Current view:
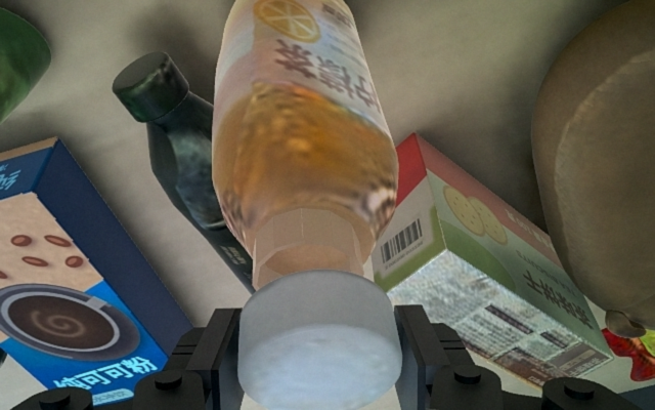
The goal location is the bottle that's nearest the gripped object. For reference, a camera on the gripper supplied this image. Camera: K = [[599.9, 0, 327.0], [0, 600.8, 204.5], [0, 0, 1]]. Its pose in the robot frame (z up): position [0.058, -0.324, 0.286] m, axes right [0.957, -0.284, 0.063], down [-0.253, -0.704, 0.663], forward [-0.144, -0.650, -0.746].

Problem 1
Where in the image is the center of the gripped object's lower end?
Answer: [316, 318]
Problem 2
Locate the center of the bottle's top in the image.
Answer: [308, 279]
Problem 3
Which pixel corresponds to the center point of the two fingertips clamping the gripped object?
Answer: [319, 351]
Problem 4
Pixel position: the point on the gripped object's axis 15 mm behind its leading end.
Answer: [320, 370]
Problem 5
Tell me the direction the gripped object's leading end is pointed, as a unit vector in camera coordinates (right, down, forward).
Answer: [-0.08, -0.67, 0.74]
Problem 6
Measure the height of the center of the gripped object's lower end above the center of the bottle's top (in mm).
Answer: 24.3 mm
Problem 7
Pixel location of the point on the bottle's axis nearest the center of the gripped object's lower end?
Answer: [311, 348]
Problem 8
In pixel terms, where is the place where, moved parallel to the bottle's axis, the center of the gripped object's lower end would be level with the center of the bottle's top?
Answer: [312, 250]
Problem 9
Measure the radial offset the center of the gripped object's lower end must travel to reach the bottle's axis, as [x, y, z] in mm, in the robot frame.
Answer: [-4.9, -11.7, 0.0]
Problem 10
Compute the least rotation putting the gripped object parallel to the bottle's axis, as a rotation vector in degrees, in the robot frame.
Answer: [-1, -1, 0]
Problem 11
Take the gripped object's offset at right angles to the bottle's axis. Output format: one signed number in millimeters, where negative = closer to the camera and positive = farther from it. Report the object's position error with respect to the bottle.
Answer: -12.6
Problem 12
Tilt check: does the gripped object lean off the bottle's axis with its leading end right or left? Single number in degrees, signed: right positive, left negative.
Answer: -0.9
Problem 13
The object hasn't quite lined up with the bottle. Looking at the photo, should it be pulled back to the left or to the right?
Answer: It should be pulled back to the left.
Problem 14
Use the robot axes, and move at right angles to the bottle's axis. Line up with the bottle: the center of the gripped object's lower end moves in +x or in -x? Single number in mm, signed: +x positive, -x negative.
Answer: -4.9
